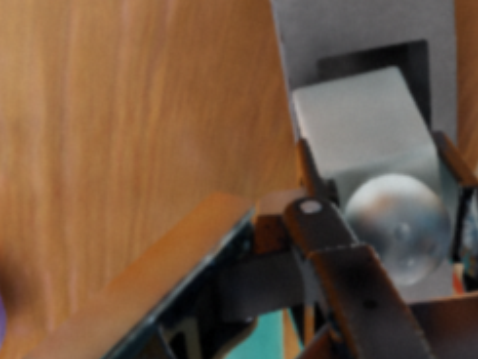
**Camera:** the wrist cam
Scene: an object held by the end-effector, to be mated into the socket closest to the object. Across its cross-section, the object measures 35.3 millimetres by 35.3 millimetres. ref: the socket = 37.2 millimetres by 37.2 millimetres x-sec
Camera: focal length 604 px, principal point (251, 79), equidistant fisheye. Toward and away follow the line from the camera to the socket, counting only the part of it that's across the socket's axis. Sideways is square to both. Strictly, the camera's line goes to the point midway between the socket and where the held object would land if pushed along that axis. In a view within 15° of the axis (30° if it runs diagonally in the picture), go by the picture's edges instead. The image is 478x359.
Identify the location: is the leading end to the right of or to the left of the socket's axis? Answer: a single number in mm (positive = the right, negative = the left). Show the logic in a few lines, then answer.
Leading end at (354, 126), socket at (377, 98)
Gap along the axis ≈ 4.8 mm
Pushed straight in, it lands at (351, 119)
Its miss has a component of 31.9 px to the left
Scale that way ≈ 2.97 px/mm
Offset = 31.9 / 2.97 = 10.7 mm
Answer: -10.7

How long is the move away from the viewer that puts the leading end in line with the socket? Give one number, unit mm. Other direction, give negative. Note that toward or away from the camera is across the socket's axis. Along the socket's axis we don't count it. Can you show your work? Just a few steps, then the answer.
Leading end at (354, 126), socket at (377, 98)
Gap along the axis ≈ 4.8 mm
Pushed straight in, it lands at (351, 119)
Its miss has a component of 8.0 px away from the viewer
Scale that way ≈ 2.51 px/mm
Offset = 8.0 / 2.51 = 3.2 mm
Answer: -3.2

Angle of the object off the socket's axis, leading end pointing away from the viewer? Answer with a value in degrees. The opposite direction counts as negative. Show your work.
If it were straight, the object would be seen about 34° from end-on
It's seen about 23° from end-on
Its back end leans 34 - 23 = 11° toward the viewer, so its leading end points away from the viewer
Answer: +11
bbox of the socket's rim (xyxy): [315, 38, 431, 154]
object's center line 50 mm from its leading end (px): (383, 198)
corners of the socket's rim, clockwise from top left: (315, 59), (427, 38), (431, 133), (329, 154)
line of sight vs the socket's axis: 32°
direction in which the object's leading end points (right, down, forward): [0.01, -0.29, 0.96]
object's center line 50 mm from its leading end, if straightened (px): (392, 224)
